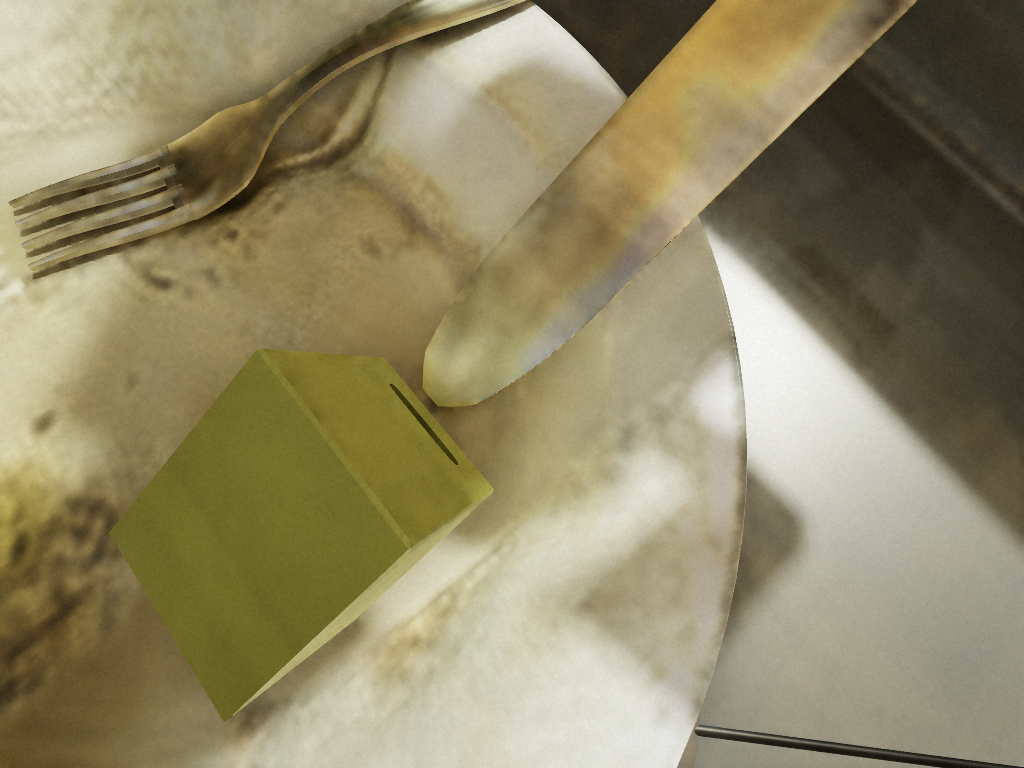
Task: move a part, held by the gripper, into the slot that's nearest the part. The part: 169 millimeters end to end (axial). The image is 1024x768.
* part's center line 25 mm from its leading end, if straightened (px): (543, 278)
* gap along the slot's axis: 7 mm
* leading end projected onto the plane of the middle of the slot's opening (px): (401, 426)
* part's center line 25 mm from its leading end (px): (544, 280)
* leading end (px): (430, 396)
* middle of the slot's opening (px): (423, 423)
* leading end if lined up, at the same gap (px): (450, 395)

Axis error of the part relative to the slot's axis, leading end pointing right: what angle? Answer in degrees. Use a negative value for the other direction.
-1

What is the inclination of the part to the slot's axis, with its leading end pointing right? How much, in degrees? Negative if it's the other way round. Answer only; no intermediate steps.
-1

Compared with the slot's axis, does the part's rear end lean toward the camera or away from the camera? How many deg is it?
toward, 1°
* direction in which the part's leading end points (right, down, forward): [-0.70, 0.67, 0.25]

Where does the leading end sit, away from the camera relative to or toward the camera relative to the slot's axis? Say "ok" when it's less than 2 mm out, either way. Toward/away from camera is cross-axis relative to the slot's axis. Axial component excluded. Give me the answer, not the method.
toward

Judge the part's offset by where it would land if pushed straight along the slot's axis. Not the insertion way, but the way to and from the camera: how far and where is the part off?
7 mm too close to the camera
